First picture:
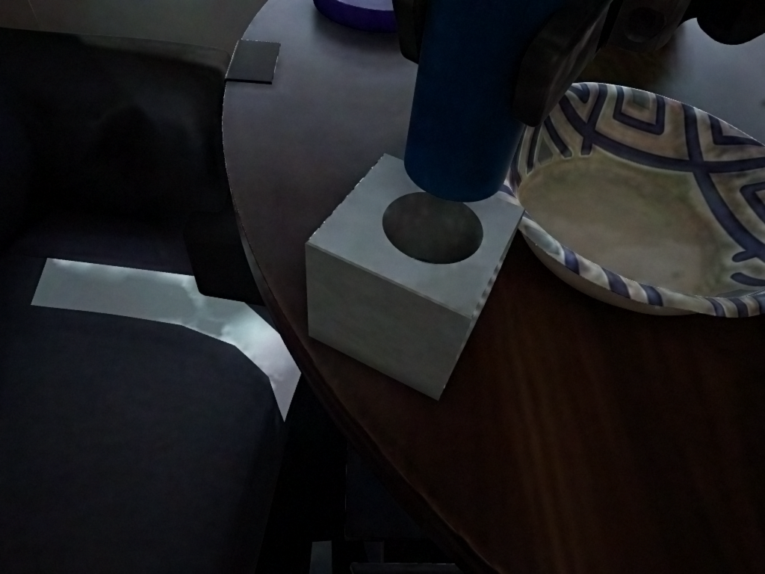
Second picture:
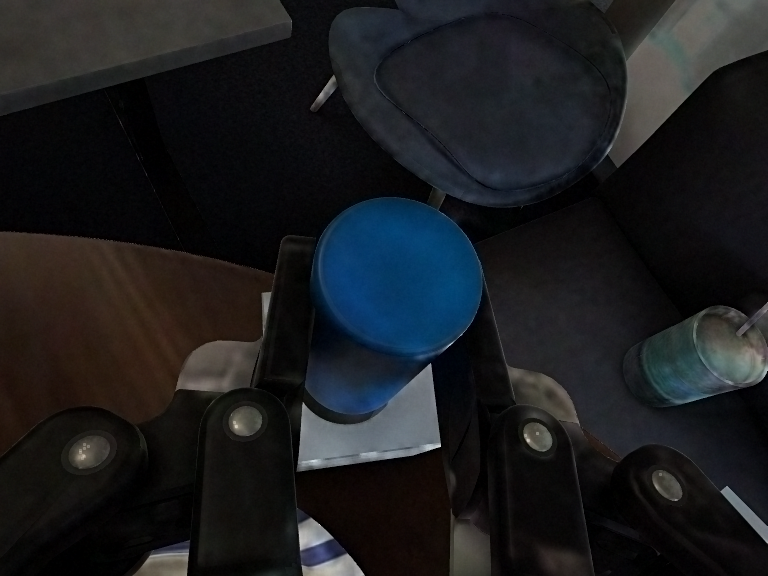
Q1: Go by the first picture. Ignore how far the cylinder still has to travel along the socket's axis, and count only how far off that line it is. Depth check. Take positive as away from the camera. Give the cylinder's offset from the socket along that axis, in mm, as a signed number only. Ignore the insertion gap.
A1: +1.5
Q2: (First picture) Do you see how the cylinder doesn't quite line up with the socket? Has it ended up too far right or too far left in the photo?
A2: It's ended up too far right.
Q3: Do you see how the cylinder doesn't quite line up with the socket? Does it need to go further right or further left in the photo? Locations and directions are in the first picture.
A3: It needs to go further left.
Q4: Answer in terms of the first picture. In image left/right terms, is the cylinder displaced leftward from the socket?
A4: No
